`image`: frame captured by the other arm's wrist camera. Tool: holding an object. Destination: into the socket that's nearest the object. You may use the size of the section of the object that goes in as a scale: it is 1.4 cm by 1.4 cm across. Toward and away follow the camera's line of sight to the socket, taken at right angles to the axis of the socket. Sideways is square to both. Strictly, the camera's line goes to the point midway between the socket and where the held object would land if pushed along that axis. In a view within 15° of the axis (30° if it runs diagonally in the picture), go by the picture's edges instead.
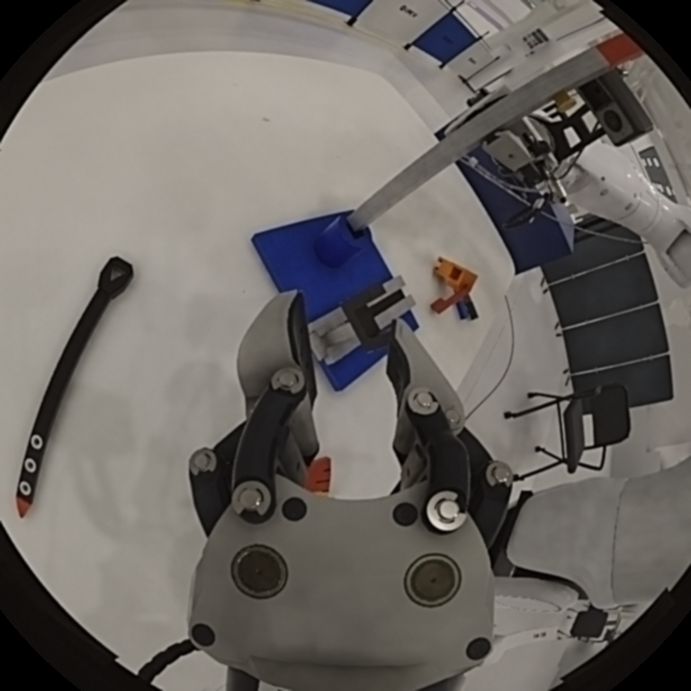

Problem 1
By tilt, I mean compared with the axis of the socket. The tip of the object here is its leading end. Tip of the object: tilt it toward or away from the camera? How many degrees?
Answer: Away, 1.9°
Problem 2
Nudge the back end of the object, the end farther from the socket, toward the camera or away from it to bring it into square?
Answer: Toward the camera
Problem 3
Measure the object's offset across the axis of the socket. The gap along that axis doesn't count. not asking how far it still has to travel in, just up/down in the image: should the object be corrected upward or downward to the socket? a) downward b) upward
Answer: a
